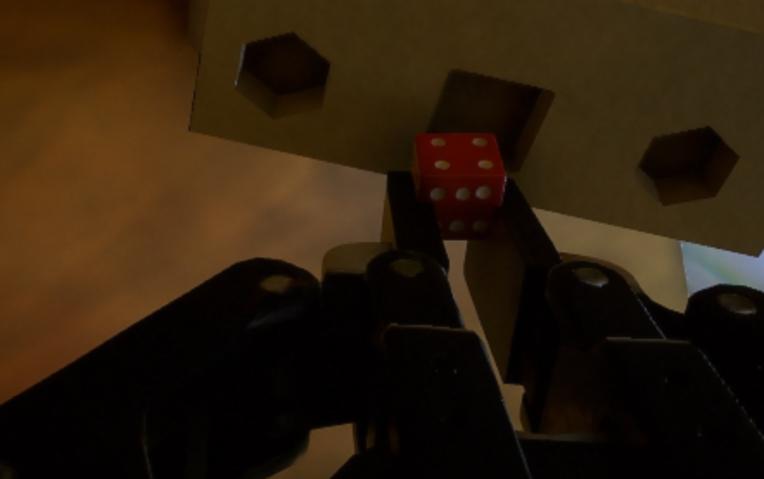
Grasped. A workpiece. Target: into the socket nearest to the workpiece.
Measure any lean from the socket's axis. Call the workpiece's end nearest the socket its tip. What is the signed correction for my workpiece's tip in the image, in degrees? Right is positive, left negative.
6°

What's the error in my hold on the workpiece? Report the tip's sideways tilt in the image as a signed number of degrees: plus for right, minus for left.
-6°

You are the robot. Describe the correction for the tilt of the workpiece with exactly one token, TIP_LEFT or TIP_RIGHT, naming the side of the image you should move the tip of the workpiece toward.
TIP_RIGHT

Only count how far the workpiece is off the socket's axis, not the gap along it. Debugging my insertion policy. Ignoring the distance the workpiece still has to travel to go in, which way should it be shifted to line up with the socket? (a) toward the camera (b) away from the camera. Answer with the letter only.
a

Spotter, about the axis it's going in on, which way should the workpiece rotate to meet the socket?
Clockwise

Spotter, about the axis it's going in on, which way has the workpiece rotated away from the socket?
Counterclockwise

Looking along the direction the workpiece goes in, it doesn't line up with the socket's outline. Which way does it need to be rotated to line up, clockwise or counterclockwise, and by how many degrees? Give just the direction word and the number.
clockwise 12

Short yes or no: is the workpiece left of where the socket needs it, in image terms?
Yes

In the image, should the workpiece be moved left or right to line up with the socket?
Right

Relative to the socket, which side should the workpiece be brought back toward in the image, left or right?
Right

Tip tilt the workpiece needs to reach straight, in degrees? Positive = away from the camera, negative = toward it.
-2°

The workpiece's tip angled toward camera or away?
away
